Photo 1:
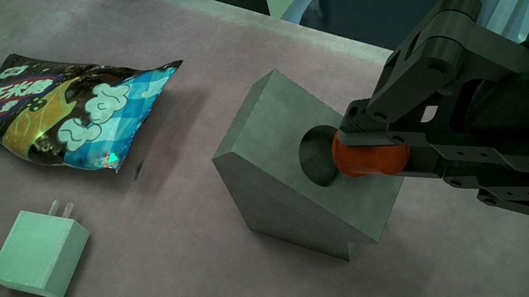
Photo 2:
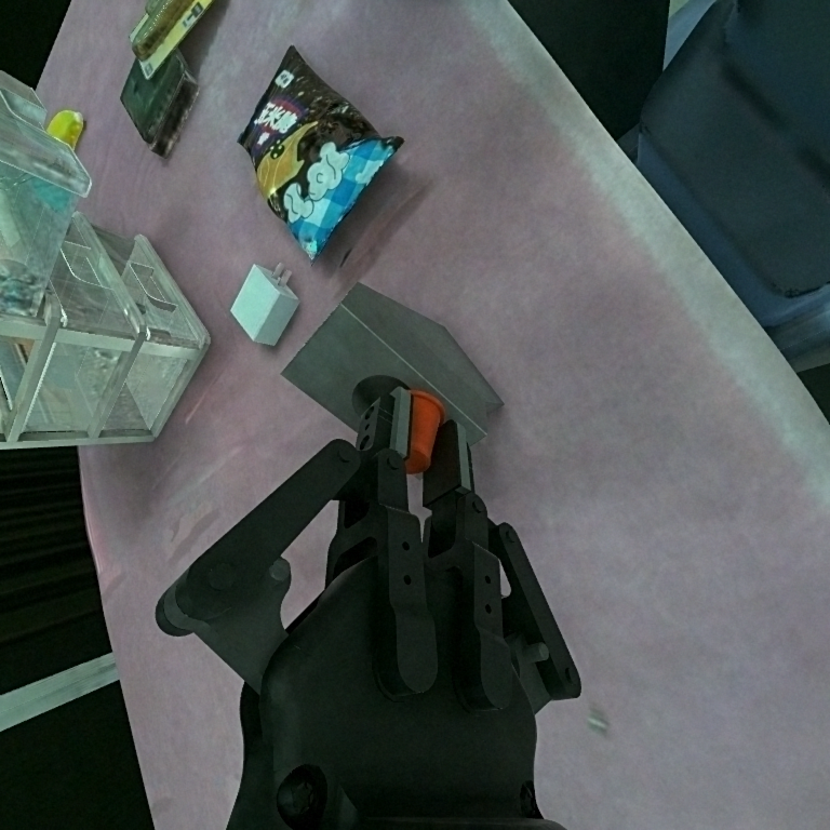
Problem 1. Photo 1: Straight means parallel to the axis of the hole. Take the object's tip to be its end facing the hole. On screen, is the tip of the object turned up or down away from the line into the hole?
up

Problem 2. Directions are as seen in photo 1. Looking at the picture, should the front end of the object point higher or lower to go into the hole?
lower

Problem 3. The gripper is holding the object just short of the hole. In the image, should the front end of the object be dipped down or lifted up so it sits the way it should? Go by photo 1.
down

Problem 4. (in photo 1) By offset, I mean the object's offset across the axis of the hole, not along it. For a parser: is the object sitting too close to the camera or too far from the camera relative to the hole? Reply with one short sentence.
It is too far from the camera.

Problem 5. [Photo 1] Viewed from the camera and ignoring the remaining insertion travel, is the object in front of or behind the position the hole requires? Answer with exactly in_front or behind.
behind
